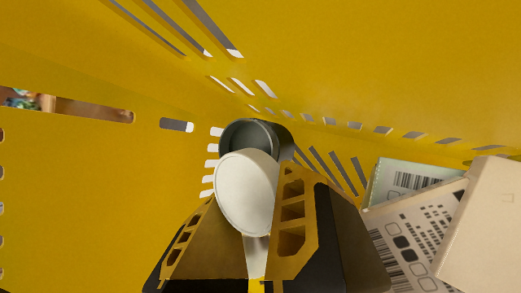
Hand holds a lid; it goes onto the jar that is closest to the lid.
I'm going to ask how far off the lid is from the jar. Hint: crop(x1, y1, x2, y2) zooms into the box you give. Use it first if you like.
crop(110, 33, 370, 293)
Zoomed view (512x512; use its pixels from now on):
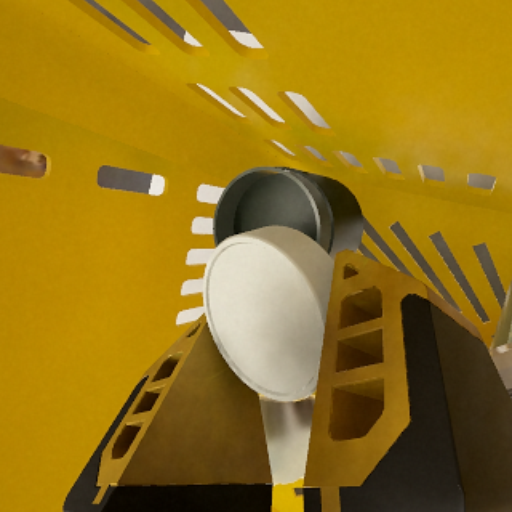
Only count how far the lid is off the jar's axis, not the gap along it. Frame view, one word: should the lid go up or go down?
up
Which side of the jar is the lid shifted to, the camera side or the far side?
The camera side, 7 mm.
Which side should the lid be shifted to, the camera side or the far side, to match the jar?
The far side, 7 mm.
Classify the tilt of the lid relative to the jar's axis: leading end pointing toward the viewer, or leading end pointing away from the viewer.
Toward
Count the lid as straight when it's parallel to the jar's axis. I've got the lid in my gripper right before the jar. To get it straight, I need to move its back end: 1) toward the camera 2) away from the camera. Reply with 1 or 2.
1
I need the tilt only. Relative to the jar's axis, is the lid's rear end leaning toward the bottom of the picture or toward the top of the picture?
Down
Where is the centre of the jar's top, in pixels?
(262, 229)
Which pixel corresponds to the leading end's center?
(286, 302)
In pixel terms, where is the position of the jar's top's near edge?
(318, 210)
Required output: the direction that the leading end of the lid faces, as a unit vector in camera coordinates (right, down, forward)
[0.62, -0.18, 0.77]
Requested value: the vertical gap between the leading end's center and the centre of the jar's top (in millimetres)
9 mm
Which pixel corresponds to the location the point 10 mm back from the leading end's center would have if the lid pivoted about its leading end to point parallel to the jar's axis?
(271, 310)
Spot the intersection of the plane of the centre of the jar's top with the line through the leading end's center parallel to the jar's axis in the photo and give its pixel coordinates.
(297, 296)
